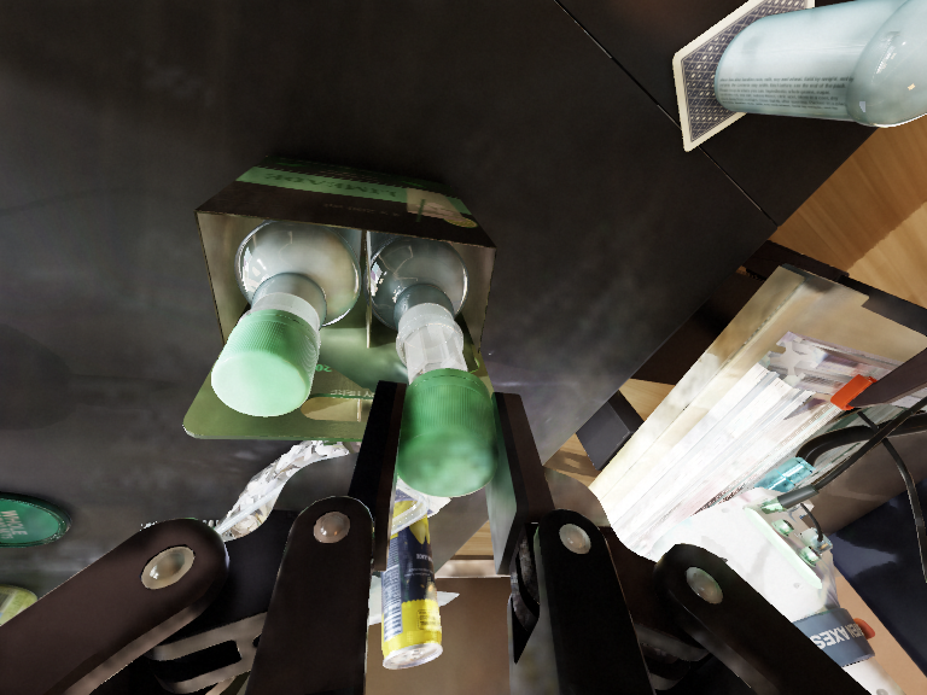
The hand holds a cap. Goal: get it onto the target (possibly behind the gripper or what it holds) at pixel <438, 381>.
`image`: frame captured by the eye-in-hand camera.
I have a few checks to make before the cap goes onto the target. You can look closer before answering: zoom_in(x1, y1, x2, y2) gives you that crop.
zoom_in(320, 300, 560, 540)
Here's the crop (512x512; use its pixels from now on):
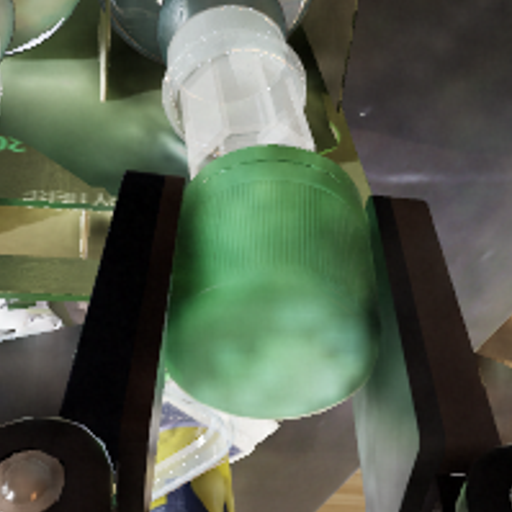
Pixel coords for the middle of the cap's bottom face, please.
x=272, y=217
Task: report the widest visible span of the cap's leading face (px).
184 px
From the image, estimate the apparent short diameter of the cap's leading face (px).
138 px
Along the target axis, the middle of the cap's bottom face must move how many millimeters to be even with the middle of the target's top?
14 mm
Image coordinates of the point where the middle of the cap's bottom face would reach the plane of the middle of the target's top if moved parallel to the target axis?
x=256, y=148
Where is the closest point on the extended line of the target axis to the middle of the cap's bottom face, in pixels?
x=268, y=242
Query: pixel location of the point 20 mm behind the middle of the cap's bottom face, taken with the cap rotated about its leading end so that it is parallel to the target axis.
x=302, y=342
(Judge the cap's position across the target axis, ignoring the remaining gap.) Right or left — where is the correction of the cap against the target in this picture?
Left
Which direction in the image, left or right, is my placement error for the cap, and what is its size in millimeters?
Right, 1 mm
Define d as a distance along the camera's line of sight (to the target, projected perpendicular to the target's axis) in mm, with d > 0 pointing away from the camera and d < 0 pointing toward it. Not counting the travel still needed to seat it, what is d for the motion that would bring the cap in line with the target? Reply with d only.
5
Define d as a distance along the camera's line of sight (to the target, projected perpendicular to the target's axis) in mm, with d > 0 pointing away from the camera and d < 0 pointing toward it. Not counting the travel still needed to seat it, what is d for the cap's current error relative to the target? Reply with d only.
-5
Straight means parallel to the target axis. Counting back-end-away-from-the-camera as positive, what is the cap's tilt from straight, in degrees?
-6 degrees
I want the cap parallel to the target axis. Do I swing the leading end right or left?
Left
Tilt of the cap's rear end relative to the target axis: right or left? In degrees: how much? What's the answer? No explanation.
Left, 9°
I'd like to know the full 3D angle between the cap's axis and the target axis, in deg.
11°
